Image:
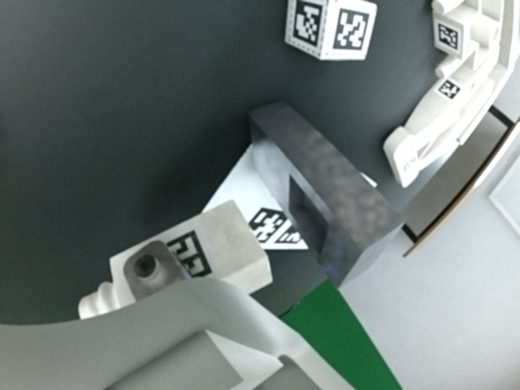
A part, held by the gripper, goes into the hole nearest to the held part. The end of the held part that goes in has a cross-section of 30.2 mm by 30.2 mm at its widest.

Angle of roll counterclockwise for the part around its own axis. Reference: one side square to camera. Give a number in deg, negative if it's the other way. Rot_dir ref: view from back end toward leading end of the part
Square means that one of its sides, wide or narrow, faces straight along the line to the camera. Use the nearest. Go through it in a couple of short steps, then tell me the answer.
Across its leading end, its midline runs from (239, 216) to (271, 271)
Square to the camera, that would run from (237, 211) to (270, 273)
So it's rolled about 26° counterclockwise
So: 26
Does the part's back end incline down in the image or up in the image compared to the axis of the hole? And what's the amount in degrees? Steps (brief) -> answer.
Leading end at (253, 242)
50 mm back along its center line: (151, 292)
If it were straight, that would be at (149, 289)
The difference has a component of 3.3 px down in the image
At about 2.33 px/mm, that's 3.3 / 2.33 = 1.4 mm
Its back end leans asin(1.4 / 50) = 2° that way, so its leading end points up in the image
So: Down, 2°
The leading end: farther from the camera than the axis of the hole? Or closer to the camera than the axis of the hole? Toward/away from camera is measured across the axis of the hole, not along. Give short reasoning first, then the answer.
Leading end at (253, 242), hole at (305, 216)
Gap along the axis ≈ 29.1 mm
Pushed straight in, it lands at (311, 213)
Its miss has a component of 6.5 px closer to the camera
Scale that way ≈ 0.74 px/mm
Offset = 6.5 / 0.74 = 8.8 mm
So: Closer
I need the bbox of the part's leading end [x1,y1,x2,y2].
[232, 197, 273, 281]
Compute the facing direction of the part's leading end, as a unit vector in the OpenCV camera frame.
[0.88, -0.43, 0.21]
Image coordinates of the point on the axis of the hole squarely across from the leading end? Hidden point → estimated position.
(252, 243)
